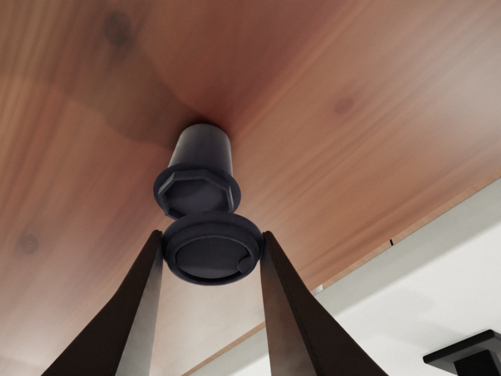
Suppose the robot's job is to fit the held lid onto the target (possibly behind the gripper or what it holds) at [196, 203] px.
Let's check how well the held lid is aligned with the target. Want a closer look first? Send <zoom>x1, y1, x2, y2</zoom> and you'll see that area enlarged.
<zoom>120, 120, 330, 330</zoom>
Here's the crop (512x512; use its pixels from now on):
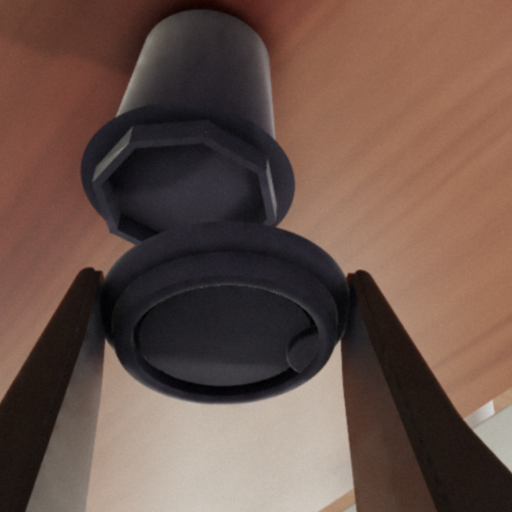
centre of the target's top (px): (186, 202)
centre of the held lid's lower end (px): (226, 304)
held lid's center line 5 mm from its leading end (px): (226, 332)
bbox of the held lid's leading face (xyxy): [98, 220, 350, 374]
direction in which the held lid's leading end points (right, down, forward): [-0.07, -0.69, 0.72]
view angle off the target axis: 47°
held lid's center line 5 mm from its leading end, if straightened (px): (223, 332)
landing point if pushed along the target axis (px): (236, 193)

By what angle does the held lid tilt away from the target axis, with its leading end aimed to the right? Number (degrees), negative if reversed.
-4

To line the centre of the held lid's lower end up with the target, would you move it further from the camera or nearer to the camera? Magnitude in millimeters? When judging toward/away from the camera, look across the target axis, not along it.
4 mm further
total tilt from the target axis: 4°
